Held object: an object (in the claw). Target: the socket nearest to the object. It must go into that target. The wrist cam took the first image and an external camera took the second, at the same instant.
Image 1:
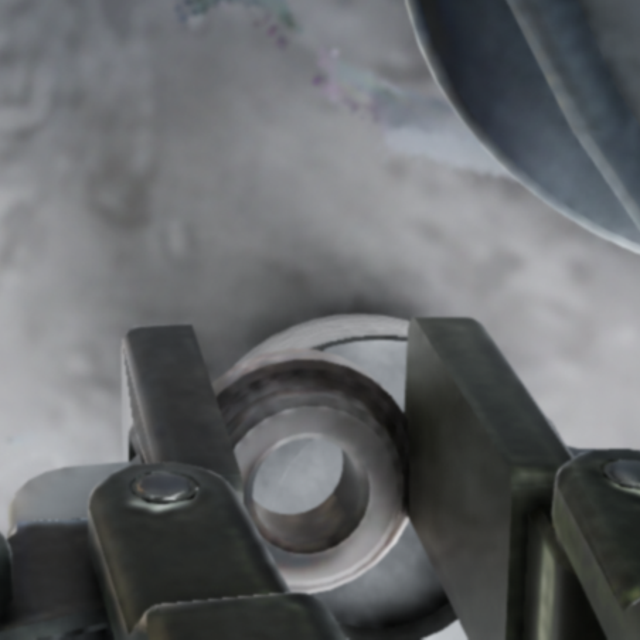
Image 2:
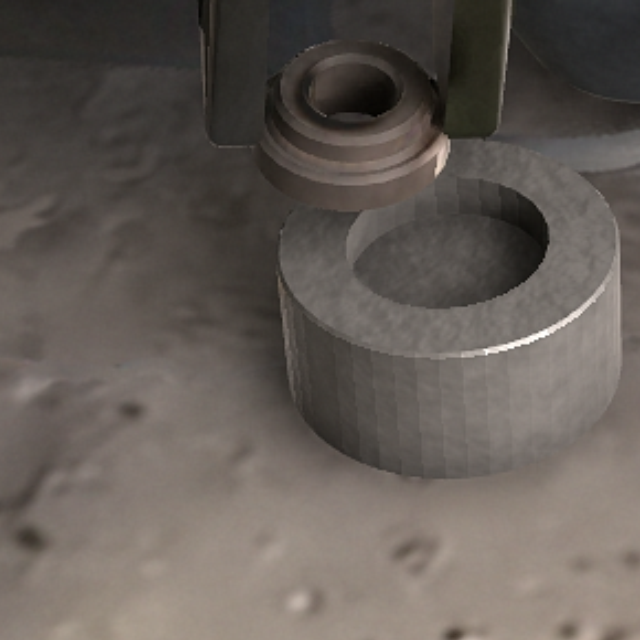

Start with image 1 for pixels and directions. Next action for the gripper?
Swing the object's tail end 5 degrees left and 6 degrees up in the image, pivoting on its leading end. Move the object 11.2 mm right and 9.3 mm down in the image. Then slide it straight in.
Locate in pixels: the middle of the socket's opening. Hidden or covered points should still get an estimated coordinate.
[384, 529]
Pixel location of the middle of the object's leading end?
[290, 461]
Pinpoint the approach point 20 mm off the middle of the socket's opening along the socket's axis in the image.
[413, 580]
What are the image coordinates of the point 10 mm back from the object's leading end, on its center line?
[308, 492]
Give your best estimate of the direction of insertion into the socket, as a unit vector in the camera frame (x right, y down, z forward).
[0.09, 0.01, 1.00]
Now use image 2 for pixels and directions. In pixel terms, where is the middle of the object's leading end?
[350, 146]
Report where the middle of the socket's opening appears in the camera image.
[447, 241]
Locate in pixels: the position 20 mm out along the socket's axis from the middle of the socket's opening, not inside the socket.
[439, 114]
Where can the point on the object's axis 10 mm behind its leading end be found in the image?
[353, 87]
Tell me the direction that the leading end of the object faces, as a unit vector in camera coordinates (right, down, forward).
[-0.05, 0.68, 0.73]
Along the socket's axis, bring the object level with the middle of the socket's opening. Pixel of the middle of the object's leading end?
[355, 202]
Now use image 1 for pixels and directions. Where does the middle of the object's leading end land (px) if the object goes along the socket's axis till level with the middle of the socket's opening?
[283, 444]
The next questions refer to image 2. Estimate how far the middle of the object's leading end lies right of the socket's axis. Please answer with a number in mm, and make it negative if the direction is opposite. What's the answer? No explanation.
-11.4
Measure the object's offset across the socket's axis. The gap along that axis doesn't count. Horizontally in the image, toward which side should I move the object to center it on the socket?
The right.
